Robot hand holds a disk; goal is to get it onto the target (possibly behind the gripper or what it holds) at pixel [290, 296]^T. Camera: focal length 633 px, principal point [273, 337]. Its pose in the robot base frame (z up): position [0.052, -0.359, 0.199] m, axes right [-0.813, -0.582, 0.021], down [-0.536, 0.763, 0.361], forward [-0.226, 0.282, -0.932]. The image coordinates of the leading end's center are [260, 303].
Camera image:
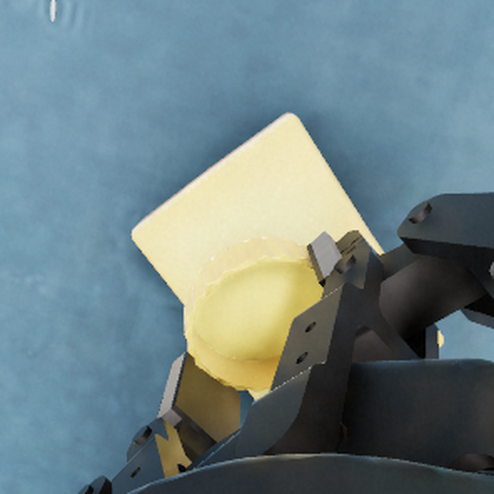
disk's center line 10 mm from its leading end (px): [267, 321]
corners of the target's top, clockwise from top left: [119, 240], [292, 109], [450, 346], [289, 447]
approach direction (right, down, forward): [-0.02, -0.36, 0.93]
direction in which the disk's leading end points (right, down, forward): [-0.22, -0.58, 0.79]
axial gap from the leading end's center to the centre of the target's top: 29.9 mm
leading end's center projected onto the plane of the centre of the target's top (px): [259, 276]
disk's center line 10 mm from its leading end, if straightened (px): [260, 314]
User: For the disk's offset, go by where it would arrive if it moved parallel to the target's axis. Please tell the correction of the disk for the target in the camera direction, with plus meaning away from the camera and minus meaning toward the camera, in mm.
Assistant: +8.1 mm
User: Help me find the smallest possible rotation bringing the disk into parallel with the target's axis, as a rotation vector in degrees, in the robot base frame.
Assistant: [5, 18, 0]
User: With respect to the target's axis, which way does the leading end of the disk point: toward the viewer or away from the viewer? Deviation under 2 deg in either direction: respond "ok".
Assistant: toward
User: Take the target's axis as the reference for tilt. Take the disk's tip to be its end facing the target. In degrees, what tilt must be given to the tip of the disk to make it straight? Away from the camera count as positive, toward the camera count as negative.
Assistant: +15.9°
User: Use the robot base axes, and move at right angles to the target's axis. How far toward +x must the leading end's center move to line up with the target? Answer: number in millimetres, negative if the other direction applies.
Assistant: -12.9
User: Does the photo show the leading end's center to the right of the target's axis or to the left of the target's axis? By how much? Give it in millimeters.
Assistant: left, 10.0 mm
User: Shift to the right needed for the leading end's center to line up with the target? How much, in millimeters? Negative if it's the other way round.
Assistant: +10.0
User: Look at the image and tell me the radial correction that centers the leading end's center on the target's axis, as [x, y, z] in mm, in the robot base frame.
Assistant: [-12.9, -0.3, 0.0]
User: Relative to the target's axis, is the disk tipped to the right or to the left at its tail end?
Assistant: right
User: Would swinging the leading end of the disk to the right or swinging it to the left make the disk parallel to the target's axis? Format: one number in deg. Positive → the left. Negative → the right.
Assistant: -10.2
